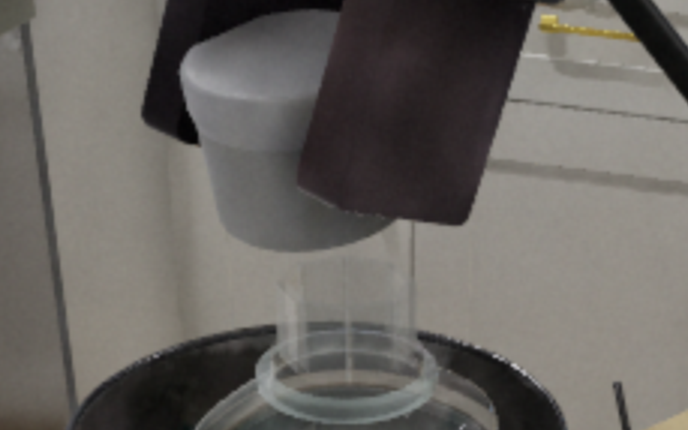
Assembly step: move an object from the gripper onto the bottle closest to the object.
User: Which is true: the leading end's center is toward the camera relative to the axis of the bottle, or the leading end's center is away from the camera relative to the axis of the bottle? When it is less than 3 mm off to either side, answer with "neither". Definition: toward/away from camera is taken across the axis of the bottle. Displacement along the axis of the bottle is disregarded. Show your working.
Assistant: Leading end at (317, 200), bottle at (347, 281)
Gap along the axis ≈ 14.8 mm
Pushed straight on, it lands at (320, 313)
Its miss has a component of 32.0 px toward the camera
Scale that way ≈ 3.17 px/mm
Offset = 32.0 / 3.17 = 10.1 mm
=> toward
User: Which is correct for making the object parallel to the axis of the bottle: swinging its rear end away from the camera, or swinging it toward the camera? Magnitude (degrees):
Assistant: away, 10°
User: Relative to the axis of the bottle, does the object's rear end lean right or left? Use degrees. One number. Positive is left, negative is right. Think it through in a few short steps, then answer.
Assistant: Leading end at (317, 200)
10 mm back along its center line: (301, 124)
If it were straight, that would be at (315, 118)
The difference has a component of 14.1 px left
At about 8.96 px/mm, that's 14.1 / 8.96 = 1.6 mm
Its rear end leans asin(1.6 / 10) = 9° that way, so its leading end points right
=> +9
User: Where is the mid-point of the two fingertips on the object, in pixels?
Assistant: (302, 180)
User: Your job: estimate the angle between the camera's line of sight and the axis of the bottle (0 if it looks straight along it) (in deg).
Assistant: 67°
